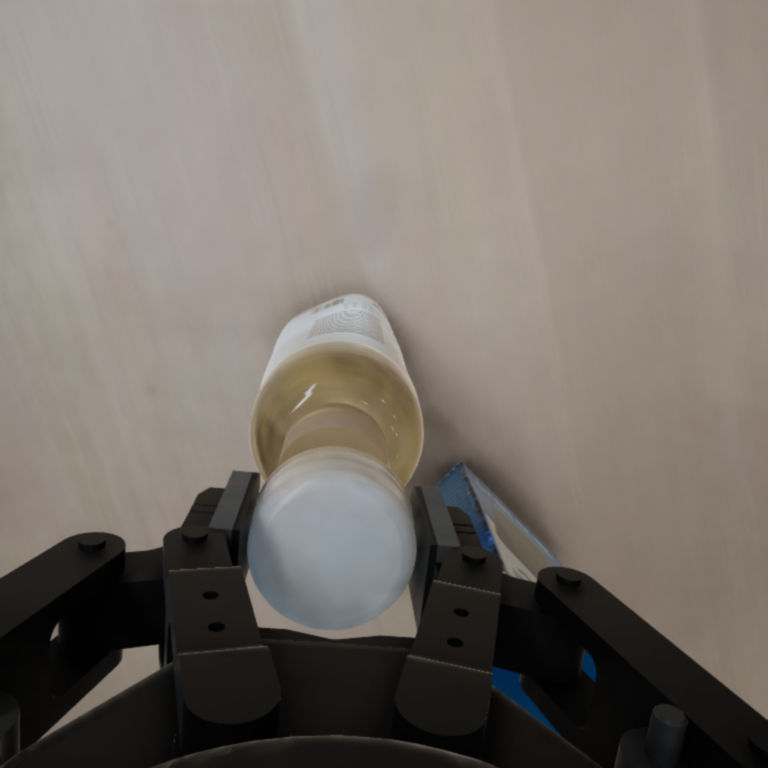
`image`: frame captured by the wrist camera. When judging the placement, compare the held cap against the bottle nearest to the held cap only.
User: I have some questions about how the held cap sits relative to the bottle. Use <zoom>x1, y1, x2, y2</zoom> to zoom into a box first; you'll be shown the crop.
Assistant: <zoom>210, 320, 480, 590</zoom>
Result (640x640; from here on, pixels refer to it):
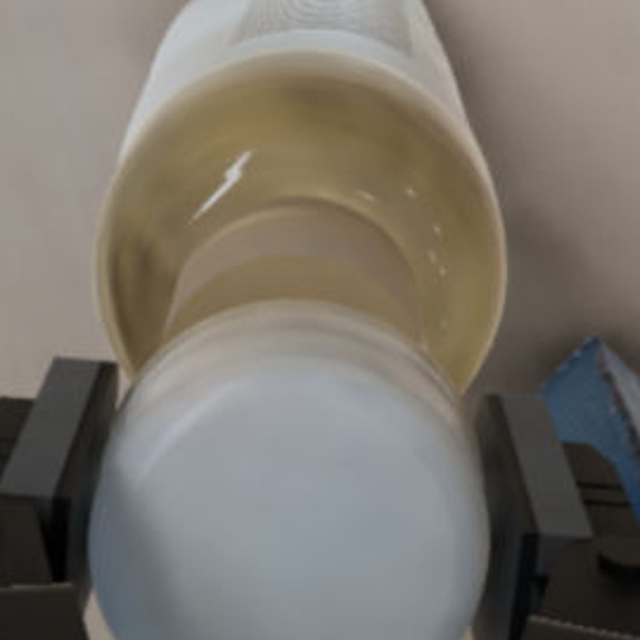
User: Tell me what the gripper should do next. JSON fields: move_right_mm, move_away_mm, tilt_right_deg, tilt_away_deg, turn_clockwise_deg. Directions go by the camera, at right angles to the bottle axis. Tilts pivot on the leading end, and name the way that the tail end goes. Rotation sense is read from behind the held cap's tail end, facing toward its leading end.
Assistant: {"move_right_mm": -0.9, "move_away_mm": 3.2, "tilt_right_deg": 0, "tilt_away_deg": 5, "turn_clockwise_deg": 0}
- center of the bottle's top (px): [292, 384]
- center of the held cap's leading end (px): [292, 481]
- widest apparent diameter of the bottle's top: 275 px
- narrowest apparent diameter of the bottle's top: 254 px
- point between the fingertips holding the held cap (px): [291, 478]
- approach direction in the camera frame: [-0.04, -0.26, 0.96]
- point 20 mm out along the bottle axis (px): [287, 450]
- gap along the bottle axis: 34.7 mm
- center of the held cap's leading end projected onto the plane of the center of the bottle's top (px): [300, 361]
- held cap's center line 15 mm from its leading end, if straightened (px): [288, 547]
